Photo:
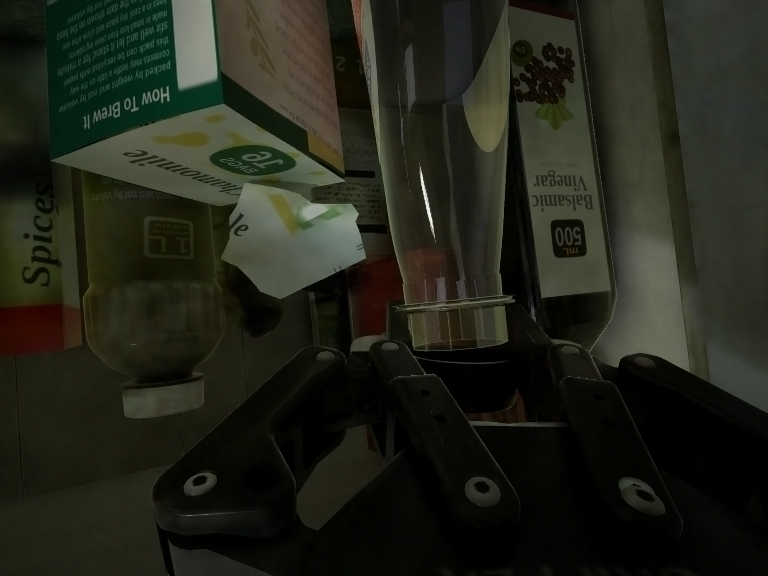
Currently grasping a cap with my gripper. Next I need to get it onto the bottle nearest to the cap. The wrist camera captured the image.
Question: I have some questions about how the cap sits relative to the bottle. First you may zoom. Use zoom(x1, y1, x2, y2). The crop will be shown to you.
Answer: zoom(350, 260, 540, 450)
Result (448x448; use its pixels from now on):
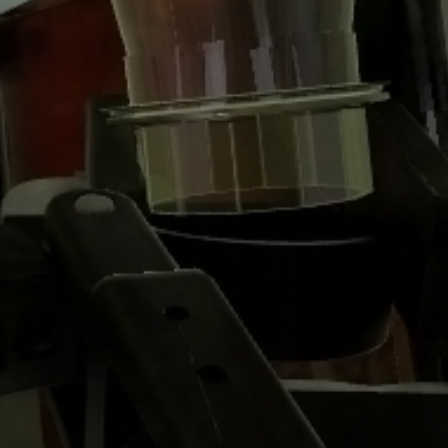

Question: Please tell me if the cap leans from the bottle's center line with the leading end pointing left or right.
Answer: Right

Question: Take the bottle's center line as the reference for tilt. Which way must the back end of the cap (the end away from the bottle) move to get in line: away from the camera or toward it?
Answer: Toward it

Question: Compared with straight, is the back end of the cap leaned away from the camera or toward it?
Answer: Away from the camera

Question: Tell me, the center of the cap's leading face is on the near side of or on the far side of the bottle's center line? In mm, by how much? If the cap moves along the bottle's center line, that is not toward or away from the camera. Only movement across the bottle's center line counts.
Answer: Unclear from this view: somewhere between 13 mm to the near side and 2 mm to the far side. I'd look again from closer, or from another side.

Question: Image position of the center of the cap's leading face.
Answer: (256, 219)

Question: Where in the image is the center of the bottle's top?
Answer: (252, 199)

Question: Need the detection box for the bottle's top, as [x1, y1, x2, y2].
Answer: [140, 185, 370, 214]

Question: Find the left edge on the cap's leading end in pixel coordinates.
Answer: (121, 212)

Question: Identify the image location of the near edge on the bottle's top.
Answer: (254, 212)

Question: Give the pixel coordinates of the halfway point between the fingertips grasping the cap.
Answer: (236, 146)

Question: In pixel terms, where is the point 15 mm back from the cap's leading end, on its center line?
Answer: (253, 318)

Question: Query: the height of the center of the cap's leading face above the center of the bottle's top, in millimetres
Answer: 3 mm

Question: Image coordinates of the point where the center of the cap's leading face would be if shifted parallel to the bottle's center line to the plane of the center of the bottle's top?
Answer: (254, 199)

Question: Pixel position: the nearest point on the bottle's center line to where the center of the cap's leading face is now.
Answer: (254, 218)
